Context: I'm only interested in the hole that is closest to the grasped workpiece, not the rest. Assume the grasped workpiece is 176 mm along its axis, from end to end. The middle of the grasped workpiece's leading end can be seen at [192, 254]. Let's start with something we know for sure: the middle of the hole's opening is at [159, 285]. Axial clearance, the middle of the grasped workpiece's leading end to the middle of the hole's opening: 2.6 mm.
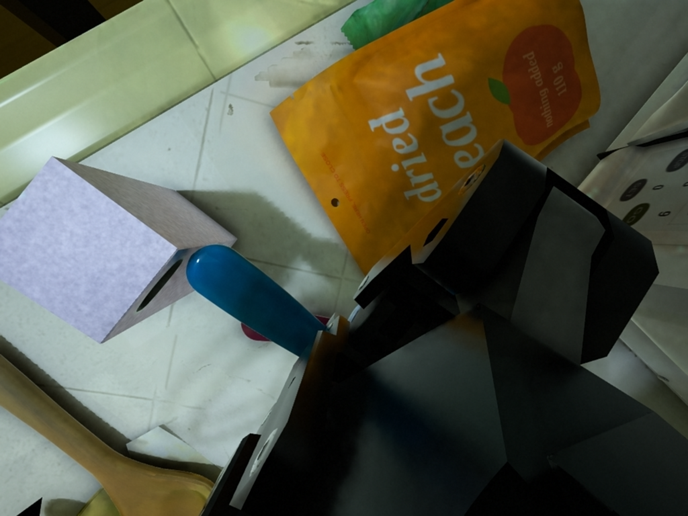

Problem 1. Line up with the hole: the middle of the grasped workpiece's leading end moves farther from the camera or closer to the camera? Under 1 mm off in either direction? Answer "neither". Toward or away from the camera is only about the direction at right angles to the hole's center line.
farther

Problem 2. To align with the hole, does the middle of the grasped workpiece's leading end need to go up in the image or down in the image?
down

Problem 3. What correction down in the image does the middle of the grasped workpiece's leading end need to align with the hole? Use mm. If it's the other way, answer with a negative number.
+16.7

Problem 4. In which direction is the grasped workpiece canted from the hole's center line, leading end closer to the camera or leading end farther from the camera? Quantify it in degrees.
closer, 1°

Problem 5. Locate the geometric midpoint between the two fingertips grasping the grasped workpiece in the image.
[335, 353]

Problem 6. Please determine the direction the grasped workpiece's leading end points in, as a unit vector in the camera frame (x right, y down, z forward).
[-0.76, -0.63, -0.18]

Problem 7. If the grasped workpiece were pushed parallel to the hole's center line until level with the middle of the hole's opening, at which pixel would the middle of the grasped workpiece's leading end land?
[187, 250]
